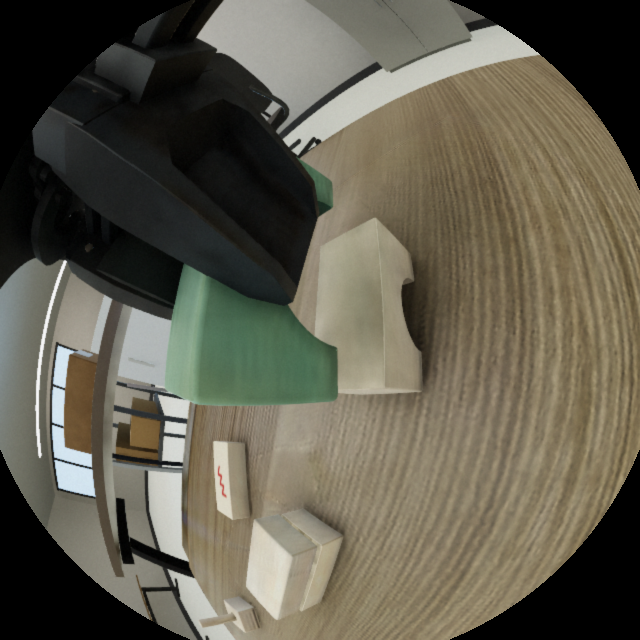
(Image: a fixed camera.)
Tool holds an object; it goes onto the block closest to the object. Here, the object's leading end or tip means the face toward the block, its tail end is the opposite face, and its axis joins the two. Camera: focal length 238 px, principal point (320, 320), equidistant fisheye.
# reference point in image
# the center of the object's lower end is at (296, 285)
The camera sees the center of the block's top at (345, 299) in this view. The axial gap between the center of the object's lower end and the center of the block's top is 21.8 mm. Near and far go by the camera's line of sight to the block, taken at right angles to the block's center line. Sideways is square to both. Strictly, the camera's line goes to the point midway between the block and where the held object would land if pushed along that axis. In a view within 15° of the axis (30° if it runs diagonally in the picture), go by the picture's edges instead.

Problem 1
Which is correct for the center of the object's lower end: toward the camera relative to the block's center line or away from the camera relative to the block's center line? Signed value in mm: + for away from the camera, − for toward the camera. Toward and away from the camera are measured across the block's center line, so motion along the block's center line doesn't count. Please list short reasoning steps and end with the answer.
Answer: Leading end at (296, 285), block at (345, 299)
Gap along the axis ≈ 21.8 mm
Pushed straight on, it lands at (346, 309)
Its miss has a component of 6.3 px toward the camera
Scale that way ≈ 2.06 px/mm
Offset = 6.3 / 2.06 = 3.1 mm
=> -3.1

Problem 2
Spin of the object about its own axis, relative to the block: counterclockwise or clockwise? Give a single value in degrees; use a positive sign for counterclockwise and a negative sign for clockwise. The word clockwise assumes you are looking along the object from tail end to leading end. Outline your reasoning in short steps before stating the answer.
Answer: Across its leading end, its midline runs from (293, 398) to (301, 205)
Matched to the block, that would run from (294, 399) to (300, 205)
So it's rolled about 0°
=> 0

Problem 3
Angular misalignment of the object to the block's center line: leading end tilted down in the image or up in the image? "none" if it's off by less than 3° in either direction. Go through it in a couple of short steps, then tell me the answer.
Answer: Leading end at (296, 285)
10 mm back along its center line: (266, 274)
If it were straight, that would be at (267, 271)
The difference has a component of 3.1 px down in the image
At about 3.92 px/mm, that's 3.1 / 3.92 = 0.8 mm
Its tail end leans asin(0.8 / 10) = 5° that way, so its leading end points up in the image
=> up

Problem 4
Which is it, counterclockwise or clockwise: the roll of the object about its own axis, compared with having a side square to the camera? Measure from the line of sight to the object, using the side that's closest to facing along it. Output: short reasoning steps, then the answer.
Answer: Across its leading end, its midline runs from (293, 398) to (301, 205)
Square to the camera, that would run from (262, 382) to (334, 189)
So it's rolled about 30° counterclockwise
=> counterclockwise

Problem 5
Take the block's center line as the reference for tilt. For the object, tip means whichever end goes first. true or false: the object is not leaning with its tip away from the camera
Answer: false
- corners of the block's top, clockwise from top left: (319, 245), (375, 215), (385, 389), (309, 391)
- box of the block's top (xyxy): [309, 215, 385, 391]
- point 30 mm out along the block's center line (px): (273, 261)
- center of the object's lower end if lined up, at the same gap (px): (296, 273)
